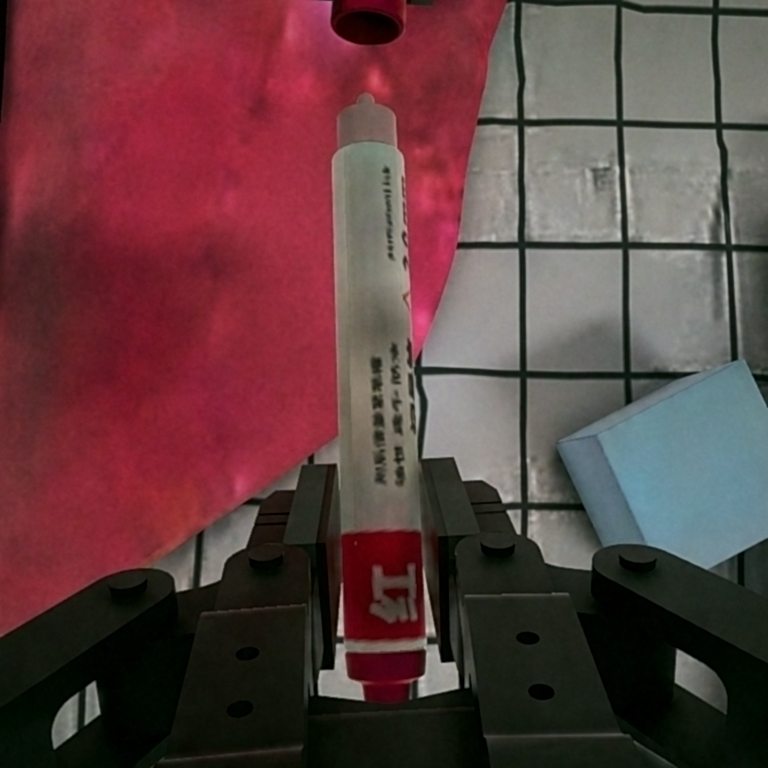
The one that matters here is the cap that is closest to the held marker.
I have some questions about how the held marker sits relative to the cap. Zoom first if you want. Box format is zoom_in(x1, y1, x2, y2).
zoom_in(80, 0, 530, 450)
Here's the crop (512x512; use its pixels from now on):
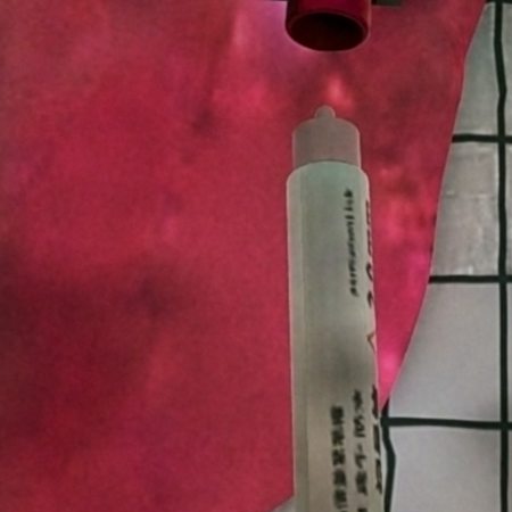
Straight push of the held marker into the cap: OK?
Not yet. Swing the held marker's tail end 4.6 degrees to the left and 8.4 degrees further from the camera, pivoting on its leading end. Move the held marker 2.3 mm further from the camera. Then push it straight in.
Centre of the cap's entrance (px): (327,32)
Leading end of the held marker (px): (324,107)
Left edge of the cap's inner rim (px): (290,29)
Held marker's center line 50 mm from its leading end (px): (334,360)
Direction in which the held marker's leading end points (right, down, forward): [-0.04, -0.97, 0.23]
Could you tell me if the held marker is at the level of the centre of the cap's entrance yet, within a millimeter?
No
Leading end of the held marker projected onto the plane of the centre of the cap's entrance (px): (329,26)
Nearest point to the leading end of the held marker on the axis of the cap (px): (322,112)
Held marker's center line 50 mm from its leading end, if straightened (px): (310,369)
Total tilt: 9.6 degrees
